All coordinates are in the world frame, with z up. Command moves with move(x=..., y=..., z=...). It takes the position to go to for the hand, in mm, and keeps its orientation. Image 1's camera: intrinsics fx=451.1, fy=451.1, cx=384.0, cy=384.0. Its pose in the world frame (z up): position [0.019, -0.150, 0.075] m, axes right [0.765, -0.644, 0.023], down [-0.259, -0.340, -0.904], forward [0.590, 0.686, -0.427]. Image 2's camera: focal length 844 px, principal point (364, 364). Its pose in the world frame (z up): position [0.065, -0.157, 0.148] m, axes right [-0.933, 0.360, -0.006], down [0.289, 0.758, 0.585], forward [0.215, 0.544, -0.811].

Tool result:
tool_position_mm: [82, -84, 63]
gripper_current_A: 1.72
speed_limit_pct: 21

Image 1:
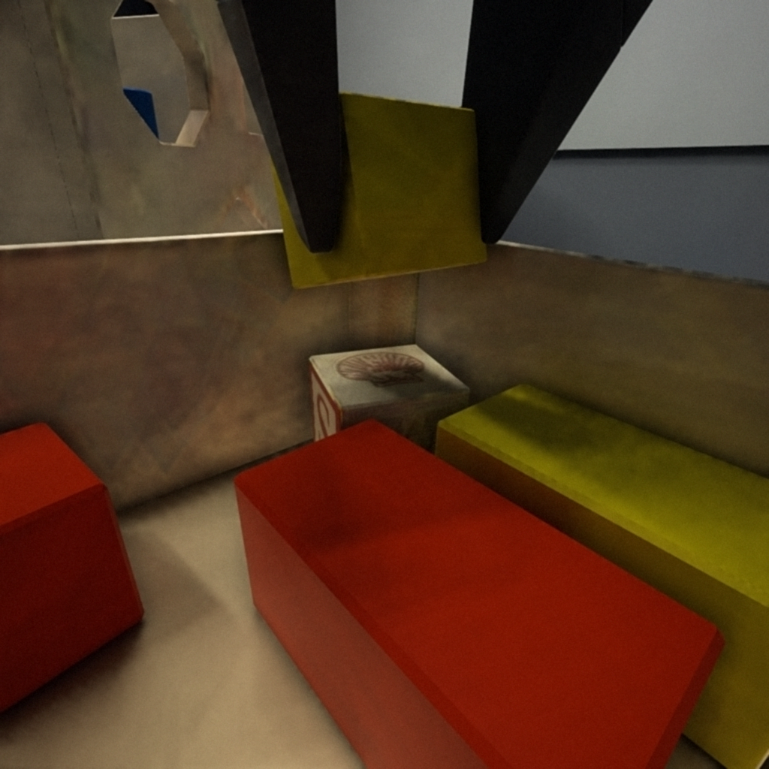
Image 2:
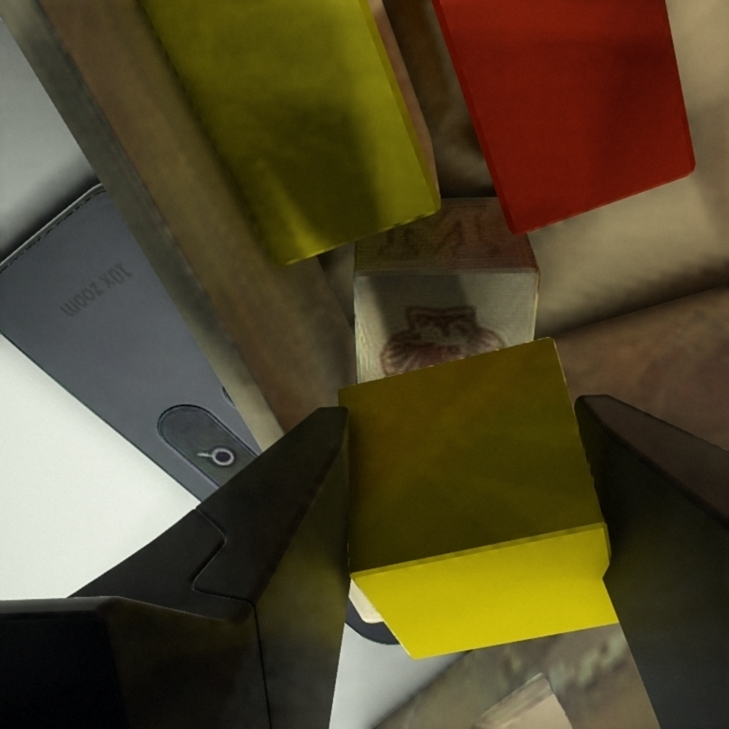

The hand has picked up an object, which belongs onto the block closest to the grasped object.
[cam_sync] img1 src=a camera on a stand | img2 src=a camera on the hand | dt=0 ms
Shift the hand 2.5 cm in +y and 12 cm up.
move(x=82, y=-59, z=183)
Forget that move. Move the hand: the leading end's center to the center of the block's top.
move(x=84, y=-82, z=41)
